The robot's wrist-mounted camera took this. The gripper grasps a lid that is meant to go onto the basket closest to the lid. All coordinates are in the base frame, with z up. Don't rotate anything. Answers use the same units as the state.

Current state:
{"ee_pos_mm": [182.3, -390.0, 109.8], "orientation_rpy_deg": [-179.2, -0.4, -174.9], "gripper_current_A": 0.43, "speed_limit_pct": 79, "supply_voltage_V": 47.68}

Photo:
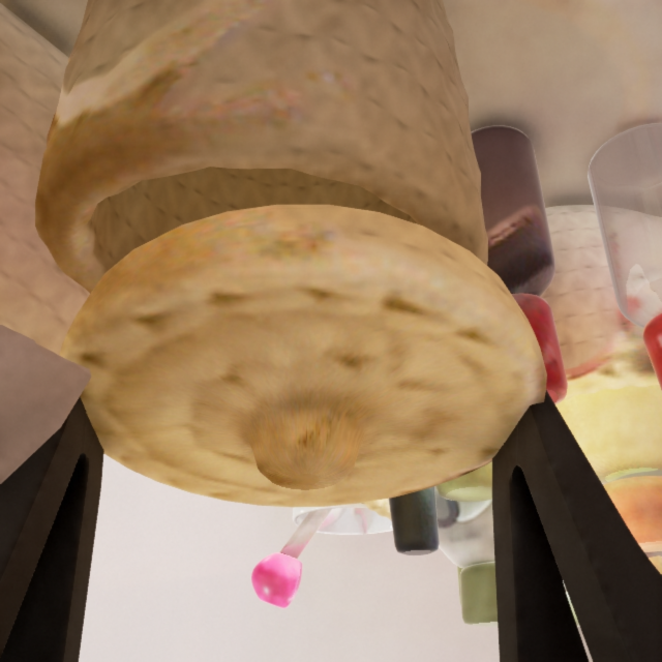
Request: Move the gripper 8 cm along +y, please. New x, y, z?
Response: [182.3, -310.0, 109.8]

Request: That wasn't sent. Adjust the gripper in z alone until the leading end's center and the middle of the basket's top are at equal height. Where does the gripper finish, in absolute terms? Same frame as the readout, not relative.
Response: [182.3, -390.0, 96.1]
